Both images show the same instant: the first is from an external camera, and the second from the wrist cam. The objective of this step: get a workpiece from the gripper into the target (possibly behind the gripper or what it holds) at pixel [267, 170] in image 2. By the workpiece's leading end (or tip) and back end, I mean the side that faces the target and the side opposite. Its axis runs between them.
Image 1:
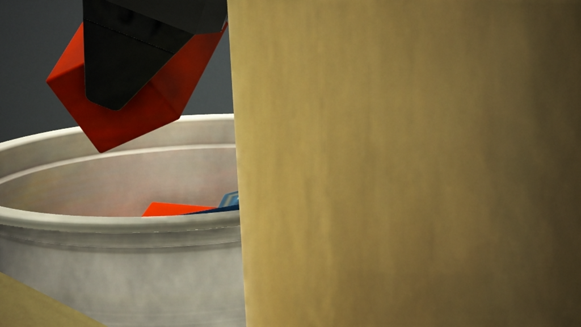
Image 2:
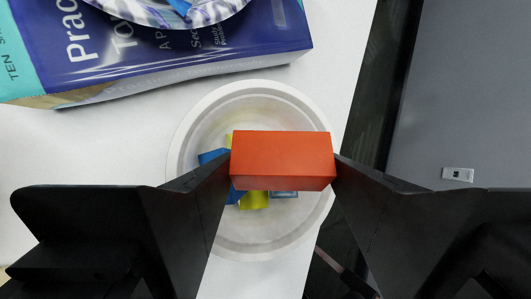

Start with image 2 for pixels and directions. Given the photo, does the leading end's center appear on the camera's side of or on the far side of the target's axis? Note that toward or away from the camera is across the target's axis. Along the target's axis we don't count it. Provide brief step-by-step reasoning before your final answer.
Image 2: leading end at (278, 169), target at (267, 170)
Image 1: leading end at (166, 87), target at (182, 163)
Let g be the gap along the axis, d the offset away from image 2's camera, and s the offset downward in image 2
s ≈ -2.9 mm
In image 2 it looks 7.0 mm out along the axis: 0.37 g + 0.93 d + 0.02 s = 7.0
In image 1 it looks 23.5 mm out along the axis: 0.98 g + 0.17 d - 0.12 s = 23.5
Solving: g = 24.0 mm, d = -1.9 mm
Answer: Camera's side
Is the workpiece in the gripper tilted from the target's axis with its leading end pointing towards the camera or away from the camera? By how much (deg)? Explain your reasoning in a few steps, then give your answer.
Leading end at (278, 169)
20 mm back along its center line: (281, 160)
If it were straight, that would be at (291, 173)
The difference has a component of 12.1 px towards the camera
At about 1.47 px/mm, that's 12.1 / 1.47 = 8.2 mm
Its back end leans asin(8.2 / 20) = 24° that way, so its leading end points away from the camera
Answer: 24° away
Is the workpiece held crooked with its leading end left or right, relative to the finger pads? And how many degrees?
0°
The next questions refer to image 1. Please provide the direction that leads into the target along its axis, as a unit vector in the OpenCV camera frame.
[0.05, 0.98, 0.21]
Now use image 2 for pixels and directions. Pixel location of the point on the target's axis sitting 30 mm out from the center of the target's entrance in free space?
(283, 175)
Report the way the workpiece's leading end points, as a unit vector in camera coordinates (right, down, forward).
[-0.01, 0.41, 0.91]
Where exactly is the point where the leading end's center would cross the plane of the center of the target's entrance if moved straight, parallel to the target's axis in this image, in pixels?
(267, 166)
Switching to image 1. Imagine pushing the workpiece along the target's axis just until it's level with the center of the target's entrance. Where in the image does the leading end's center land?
(171, 163)
